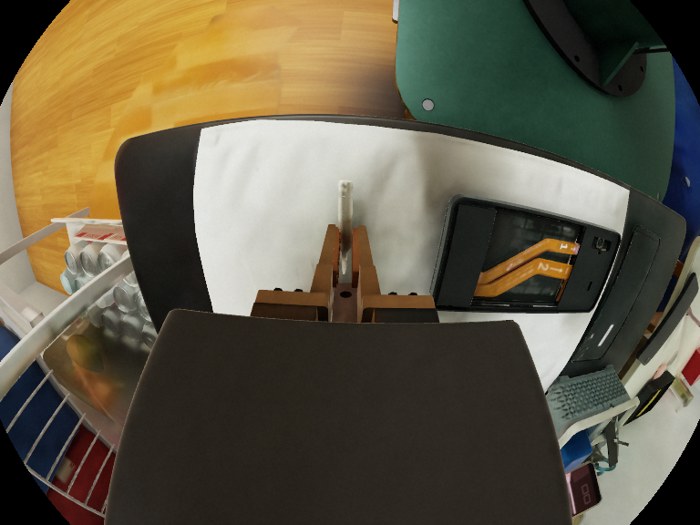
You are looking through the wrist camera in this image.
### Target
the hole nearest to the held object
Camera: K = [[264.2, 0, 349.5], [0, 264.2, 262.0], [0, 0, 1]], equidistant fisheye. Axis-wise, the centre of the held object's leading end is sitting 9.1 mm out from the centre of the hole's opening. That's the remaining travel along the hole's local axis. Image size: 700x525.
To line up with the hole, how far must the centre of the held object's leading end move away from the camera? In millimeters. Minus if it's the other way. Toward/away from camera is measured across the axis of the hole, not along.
-9.0
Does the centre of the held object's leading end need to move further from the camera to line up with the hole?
No
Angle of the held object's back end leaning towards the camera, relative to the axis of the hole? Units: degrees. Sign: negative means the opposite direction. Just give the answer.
-16
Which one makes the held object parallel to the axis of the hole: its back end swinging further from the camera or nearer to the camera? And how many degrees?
16 deg nearer
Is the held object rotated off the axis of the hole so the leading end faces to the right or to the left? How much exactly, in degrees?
10 deg left
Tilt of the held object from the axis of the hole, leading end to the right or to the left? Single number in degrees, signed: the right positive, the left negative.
-10
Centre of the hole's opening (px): [345, 294]
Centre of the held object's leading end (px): [343, 273]
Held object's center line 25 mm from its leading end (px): [344, 237]
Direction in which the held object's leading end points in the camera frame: [-0.03, 0.84, 0.54]
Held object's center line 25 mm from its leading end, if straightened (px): [338, 245]
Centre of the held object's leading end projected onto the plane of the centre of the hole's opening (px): [345, 282]
